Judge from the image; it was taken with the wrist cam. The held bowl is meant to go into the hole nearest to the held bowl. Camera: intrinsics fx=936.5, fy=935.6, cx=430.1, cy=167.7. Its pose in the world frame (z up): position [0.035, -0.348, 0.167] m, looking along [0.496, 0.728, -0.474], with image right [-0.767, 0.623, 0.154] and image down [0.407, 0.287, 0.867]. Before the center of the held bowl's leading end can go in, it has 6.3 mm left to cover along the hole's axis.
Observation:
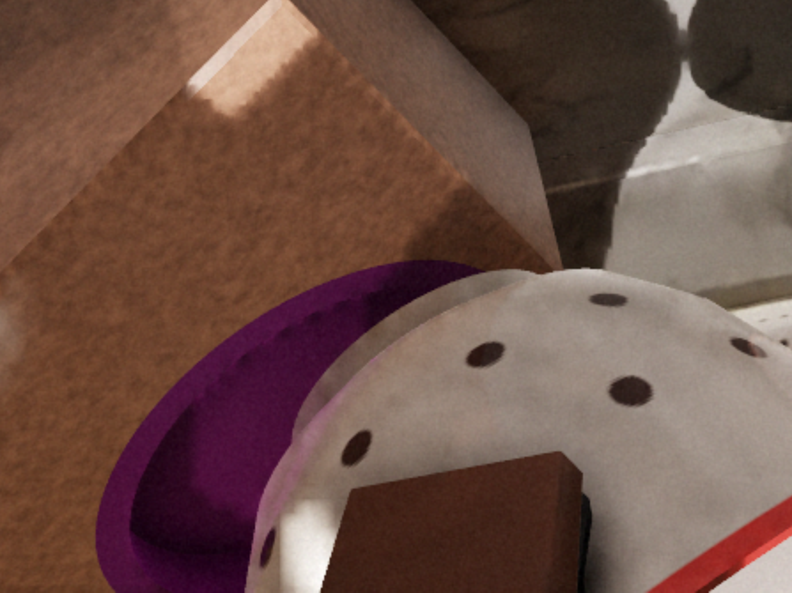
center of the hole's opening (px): (336, 451)
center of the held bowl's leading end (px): (432, 379)
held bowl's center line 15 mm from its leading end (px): (477, 448)
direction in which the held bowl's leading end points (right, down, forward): [-0.50, -0.63, 0.59]
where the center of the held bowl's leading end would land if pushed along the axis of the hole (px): (413, 356)
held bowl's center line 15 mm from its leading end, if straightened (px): (480, 441)
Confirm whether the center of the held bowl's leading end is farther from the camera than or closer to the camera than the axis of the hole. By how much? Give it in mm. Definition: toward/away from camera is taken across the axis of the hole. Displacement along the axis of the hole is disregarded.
closer, 9.6 mm
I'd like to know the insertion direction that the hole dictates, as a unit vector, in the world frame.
[0.52, 0.00, -0.85]
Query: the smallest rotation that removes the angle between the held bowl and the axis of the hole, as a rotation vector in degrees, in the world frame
[3, -7, 2]
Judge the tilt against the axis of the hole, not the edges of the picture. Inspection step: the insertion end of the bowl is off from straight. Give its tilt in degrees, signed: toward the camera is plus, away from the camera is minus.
6°
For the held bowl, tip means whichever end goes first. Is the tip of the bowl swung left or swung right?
It's swung right.
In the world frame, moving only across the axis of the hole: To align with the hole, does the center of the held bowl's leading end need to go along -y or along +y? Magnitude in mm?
-y, 1.6 mm
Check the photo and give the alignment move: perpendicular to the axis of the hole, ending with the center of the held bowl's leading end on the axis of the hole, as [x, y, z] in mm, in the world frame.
[19.8, -1.6, 12.0]
